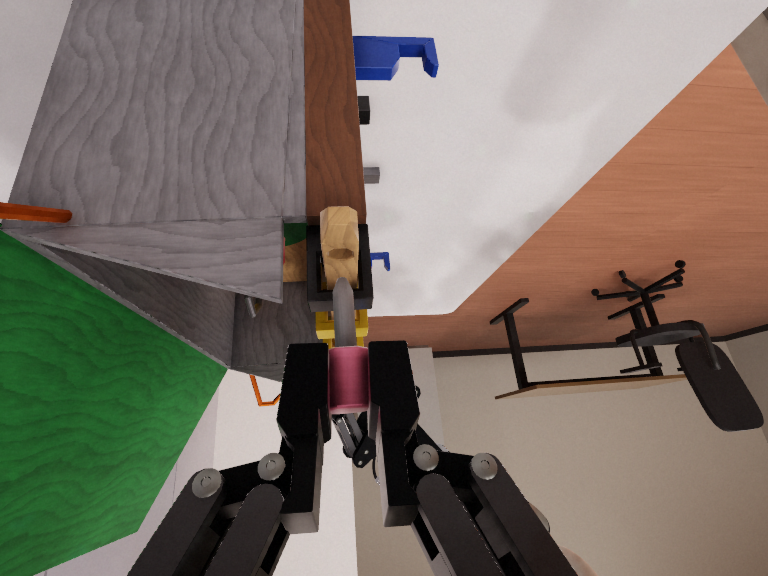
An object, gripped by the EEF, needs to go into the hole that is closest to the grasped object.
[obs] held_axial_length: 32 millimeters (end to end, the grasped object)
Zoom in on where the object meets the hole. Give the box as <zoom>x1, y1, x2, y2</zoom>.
<zoom>260, 220, 440, 400</zoom>
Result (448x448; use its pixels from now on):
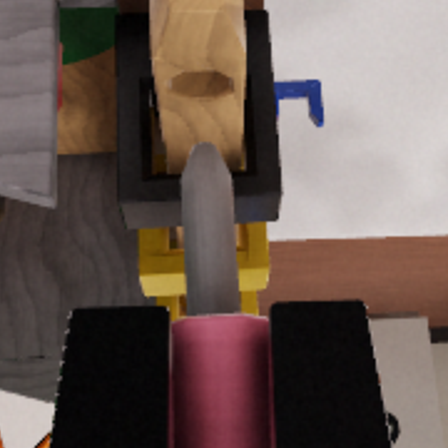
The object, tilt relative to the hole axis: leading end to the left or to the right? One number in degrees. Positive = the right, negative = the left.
0
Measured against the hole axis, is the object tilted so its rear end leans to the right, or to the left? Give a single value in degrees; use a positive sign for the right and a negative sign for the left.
0
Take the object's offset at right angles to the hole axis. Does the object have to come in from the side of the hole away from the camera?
Yes
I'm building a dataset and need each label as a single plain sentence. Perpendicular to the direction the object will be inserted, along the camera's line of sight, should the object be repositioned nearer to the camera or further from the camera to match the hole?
It should be repositioned nearer to the camera.
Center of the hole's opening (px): (200, 86)
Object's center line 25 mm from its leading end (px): (218, 394)
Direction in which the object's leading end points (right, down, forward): [-0.09, -0.92, 0.38]
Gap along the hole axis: 5.4 mm
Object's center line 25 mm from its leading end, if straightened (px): (216, 395)
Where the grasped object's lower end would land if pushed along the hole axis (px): (201, 96)
